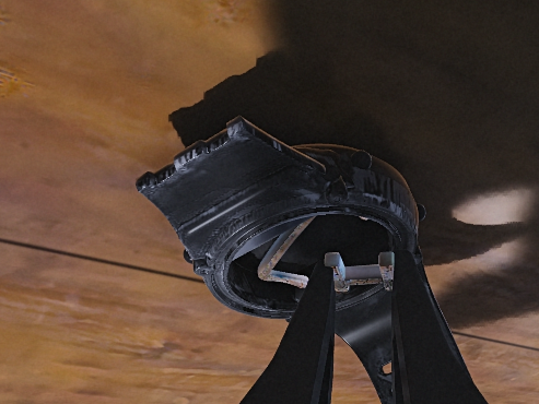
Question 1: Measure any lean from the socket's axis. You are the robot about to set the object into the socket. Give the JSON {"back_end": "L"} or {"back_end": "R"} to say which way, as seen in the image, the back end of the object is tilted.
{"back_end": "L"}
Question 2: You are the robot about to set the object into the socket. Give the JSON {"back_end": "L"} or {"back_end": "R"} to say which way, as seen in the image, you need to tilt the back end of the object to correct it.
{"back_end": "R"}
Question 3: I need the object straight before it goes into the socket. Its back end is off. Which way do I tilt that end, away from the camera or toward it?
Toward the camera.
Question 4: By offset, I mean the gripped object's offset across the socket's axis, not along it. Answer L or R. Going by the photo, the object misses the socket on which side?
R
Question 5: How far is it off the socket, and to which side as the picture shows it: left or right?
10.2 mm to the right
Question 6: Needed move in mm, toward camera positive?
-0.9 mm
